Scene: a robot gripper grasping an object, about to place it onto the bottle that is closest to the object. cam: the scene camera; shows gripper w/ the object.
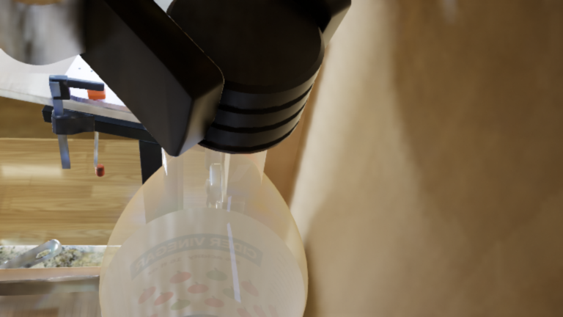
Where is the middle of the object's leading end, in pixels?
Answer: [232, 96]
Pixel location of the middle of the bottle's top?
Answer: [215, 132]
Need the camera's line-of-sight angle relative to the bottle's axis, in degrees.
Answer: 44
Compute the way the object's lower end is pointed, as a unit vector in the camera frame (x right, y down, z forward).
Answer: [-0.22, 0.57, 0.79]
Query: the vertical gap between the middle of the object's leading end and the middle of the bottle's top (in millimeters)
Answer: 15.1
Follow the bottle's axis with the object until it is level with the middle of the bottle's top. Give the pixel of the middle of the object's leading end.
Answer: [227, 145]
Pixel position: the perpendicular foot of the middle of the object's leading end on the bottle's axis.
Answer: [218, 82]
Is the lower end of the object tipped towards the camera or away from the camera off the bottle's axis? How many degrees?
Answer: 6° away
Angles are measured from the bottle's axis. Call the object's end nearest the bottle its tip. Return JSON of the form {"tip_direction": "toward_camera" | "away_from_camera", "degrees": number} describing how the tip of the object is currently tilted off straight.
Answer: {"tip_direction": "away_from_camera", "degrees": 6}
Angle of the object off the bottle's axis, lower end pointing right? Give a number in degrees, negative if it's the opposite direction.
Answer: -5
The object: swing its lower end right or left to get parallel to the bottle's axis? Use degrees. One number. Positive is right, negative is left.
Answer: +5
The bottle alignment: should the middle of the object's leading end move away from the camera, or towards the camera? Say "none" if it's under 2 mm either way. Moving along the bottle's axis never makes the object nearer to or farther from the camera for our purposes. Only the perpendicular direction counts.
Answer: Away
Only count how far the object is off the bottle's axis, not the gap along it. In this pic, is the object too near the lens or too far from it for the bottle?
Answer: Too near
